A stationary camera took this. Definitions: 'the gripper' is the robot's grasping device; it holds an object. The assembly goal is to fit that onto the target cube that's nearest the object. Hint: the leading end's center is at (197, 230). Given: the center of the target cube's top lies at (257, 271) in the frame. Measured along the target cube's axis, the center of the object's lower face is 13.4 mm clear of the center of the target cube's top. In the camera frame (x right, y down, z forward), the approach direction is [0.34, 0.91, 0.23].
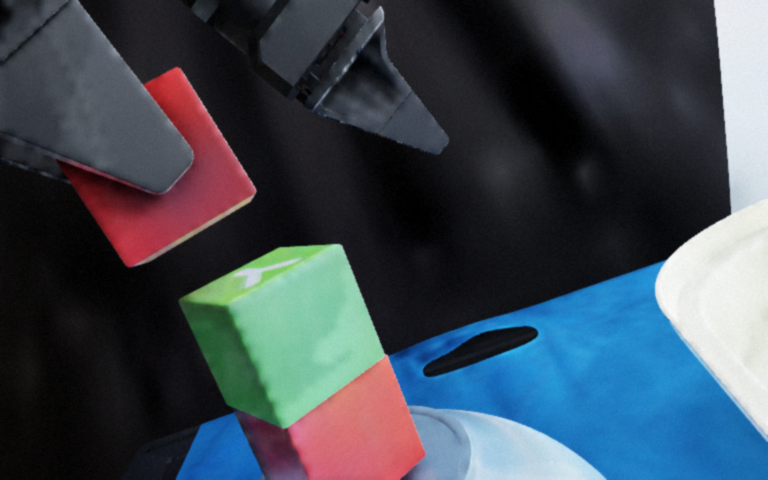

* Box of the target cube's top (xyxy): [176, 242, 342, 305]
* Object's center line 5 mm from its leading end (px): (185, 211)
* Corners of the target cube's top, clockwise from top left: (176, 299), (279, 246), (342, 242), (228, 305)
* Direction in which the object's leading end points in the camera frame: [0.51, 0.85, 0.13]
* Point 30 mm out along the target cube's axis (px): (203, 147)
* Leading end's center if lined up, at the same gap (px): (234, 217)
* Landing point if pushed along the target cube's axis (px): (221, 284)

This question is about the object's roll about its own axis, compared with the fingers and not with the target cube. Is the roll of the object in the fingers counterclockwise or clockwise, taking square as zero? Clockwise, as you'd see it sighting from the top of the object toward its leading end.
Clockwise

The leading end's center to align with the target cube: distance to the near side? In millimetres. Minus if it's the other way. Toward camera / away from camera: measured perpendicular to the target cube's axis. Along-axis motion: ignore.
3.1

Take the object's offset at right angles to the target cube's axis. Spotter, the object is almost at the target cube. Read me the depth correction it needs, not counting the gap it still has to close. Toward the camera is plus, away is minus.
+3.1 mm

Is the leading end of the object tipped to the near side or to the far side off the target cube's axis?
Near side

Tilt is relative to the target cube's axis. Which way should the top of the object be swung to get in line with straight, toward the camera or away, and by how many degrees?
Toward the camera, 8°

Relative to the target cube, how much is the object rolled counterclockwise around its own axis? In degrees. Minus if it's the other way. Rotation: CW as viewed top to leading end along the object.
-22

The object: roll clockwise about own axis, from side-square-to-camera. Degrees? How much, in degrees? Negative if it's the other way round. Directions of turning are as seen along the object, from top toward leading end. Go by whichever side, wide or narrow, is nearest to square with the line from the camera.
2

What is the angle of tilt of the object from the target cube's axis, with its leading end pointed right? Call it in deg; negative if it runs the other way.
9

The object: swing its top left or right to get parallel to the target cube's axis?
Right

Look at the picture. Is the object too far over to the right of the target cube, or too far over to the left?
left
